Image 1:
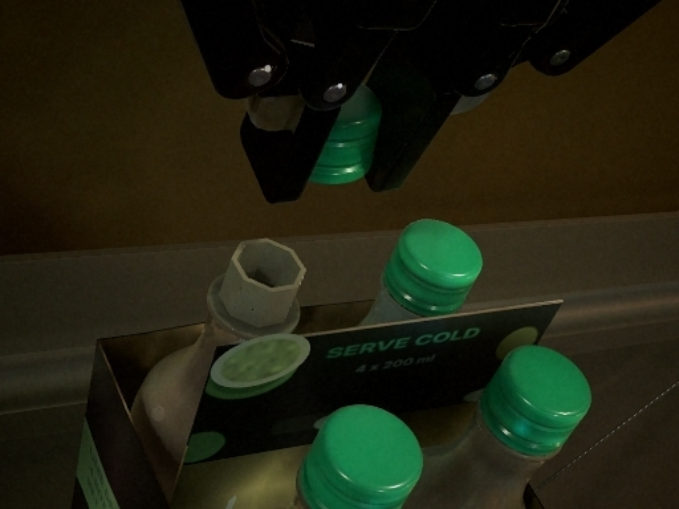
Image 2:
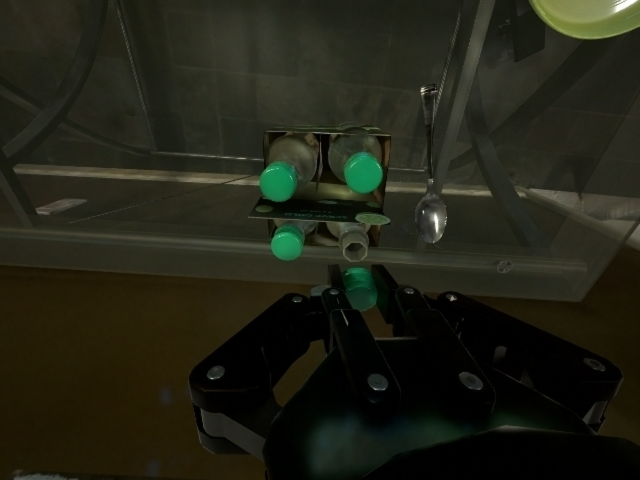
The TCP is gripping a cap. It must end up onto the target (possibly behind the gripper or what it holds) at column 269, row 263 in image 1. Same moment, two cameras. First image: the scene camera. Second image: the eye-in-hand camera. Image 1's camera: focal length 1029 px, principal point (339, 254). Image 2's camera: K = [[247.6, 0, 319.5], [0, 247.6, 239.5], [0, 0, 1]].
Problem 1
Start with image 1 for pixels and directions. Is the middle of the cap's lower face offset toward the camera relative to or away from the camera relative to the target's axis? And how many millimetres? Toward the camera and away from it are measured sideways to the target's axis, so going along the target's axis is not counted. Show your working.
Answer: Image 1: leading end at (319, 157), target at (269, 263)
Image 2: leading end at (354, 280), target at (355, 251)
Let g be the gap along the axis, d the offset away from image 1's camera, and s the offset to the right in image 1
s ≈ 2.3 mm
In image 1 it looks 28.8 mm out along the axis: 0.75 g + 0.66 d = 28.8
In image 2 it looks -4.1 mm across the axis (right is positive): -0.78 d - 0.62 s = -4.1
Solving: g = 35.4 mm, d = 3.4 mm
Final answer: away, 3.4 mm
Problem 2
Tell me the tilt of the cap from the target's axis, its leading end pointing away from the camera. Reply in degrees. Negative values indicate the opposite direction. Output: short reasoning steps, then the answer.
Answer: If it were straight, the cap would be seen about 55° from end-on
It's seen about 60° from end-on
Its rear end leans 60 - 55 = 5° away from the camera, so its leading end points toward the camera
Final answer: -5
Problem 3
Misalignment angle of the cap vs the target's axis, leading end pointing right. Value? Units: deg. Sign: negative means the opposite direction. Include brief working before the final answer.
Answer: Leading end at (319, 157)
10 mm back along its center line: (326, 121)
If it were straight, that would be at (332, 124)
The difference has a component of 6.4 px left
At about 4.2 px/mm, that's 6.4 / 4.2 = 1.5 mm
Its rear end leans asin(1.5 / 10) = 9° that way, so its leading end points right
Final answer: 9
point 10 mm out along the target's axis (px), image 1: (279, 236)
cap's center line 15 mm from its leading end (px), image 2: (357, 298)
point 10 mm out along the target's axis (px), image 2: (356, 258)
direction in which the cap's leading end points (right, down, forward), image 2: [-0.04, -0.61, 0.79]
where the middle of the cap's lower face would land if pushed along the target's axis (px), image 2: (350, 253)
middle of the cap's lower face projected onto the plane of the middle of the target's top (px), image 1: (280, 259)
